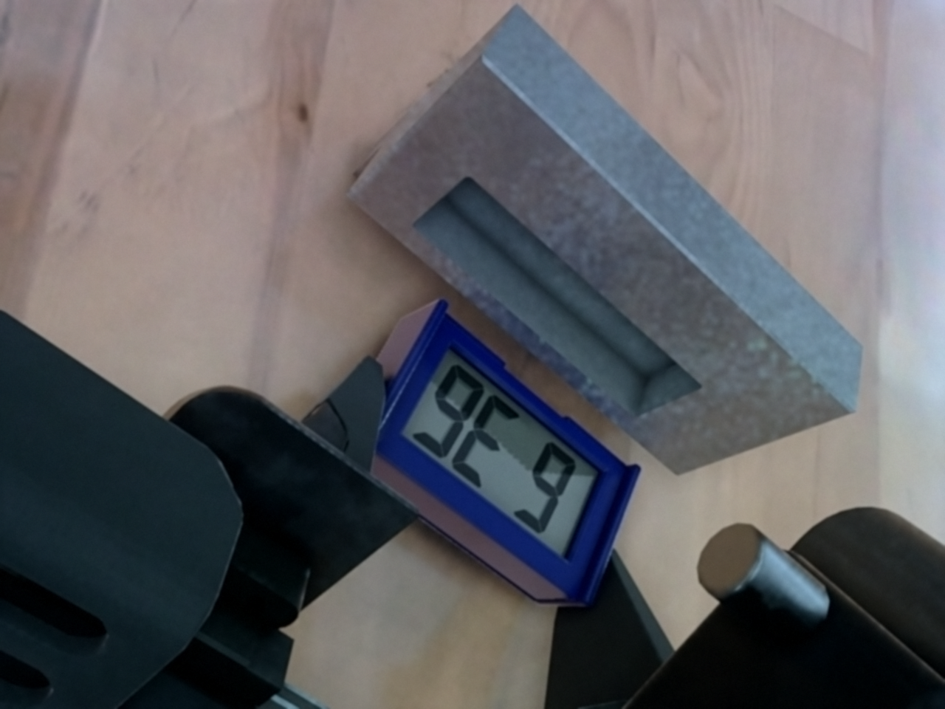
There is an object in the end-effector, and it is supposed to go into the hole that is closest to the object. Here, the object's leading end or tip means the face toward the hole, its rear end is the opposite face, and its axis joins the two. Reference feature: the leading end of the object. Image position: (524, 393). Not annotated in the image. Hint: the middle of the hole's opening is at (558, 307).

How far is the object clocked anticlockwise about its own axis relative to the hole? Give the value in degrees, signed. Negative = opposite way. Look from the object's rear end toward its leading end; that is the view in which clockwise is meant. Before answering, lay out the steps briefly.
Across its leading end, its midline runs from (421, 306) to (618, 471)
Matched to the hole, that would run from (416, 309) to (623, 470)
So it's rolled about 3° clockwise
Final answer: -3
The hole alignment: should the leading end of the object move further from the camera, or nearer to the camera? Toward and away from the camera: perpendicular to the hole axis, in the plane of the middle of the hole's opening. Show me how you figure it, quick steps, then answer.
Leading end at (524, 393), hole at (558, 307)
Gap along the axis ≈ 3.2 mm
Pushed straight in, it lands at (529, 383)
Its miss has a component of 81.1 px further from the camera
Scale that way ≈ 3.14 px/mm
Offset = 81.1 / 3.14 = 25.8 mm
Final answer: Nearer
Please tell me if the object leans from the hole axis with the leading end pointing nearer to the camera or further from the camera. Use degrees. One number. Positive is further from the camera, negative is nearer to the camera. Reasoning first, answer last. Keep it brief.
If it were straight, the object would be seen about 52° from end-on
It's seen about 61° from end-on
Its rear end leans 61 - 52 = 9° further from the camera, so its leading end points nearer to the camera
Final answer: -9
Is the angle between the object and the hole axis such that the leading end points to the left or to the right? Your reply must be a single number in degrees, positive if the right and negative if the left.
2
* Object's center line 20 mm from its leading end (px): (488, 470)
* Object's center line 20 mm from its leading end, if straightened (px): (494, 465)
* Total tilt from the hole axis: 9 degrees
